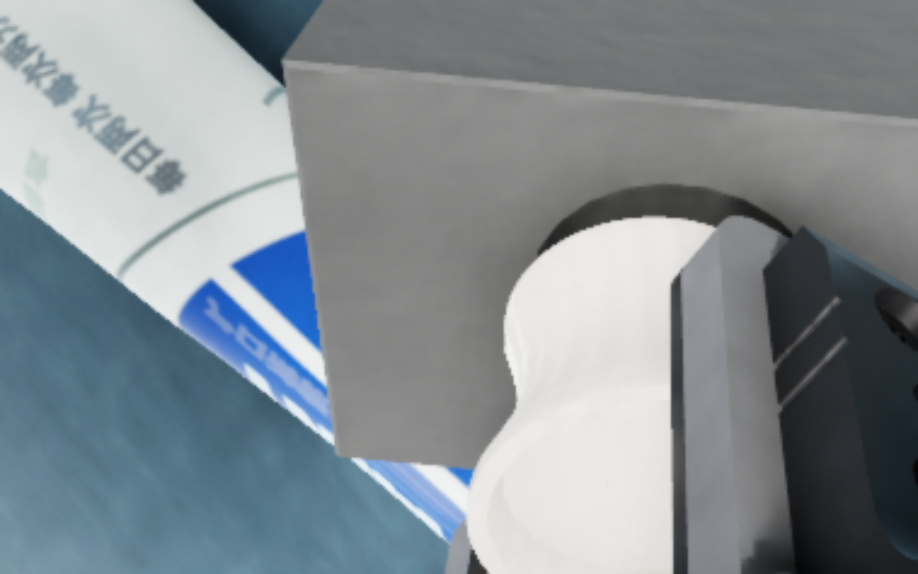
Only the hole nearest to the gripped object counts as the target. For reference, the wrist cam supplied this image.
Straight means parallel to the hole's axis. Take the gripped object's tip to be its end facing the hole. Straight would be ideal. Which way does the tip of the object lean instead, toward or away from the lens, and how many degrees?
Toward the lens, 3°
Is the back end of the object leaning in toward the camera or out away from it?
away
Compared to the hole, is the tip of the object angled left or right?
Left.
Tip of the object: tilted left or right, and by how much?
Left by 9°
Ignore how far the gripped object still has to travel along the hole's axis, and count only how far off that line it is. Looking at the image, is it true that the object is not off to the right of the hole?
Yes
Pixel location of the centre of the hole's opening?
[676, 306]
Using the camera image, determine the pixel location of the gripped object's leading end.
[647, 325]
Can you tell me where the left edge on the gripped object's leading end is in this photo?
[504, 321]
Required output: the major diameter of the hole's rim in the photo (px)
298
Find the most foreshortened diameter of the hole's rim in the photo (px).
228
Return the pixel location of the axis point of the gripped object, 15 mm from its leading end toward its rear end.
[656, 450]
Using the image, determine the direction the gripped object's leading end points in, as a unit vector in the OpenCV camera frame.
[-0.10, -0.61, 0.78]
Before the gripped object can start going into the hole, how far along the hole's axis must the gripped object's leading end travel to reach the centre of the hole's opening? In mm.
3.4 mm
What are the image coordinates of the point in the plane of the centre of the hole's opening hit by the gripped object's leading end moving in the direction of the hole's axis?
[651, 302]
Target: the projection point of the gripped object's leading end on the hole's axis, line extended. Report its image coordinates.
[673, 329]
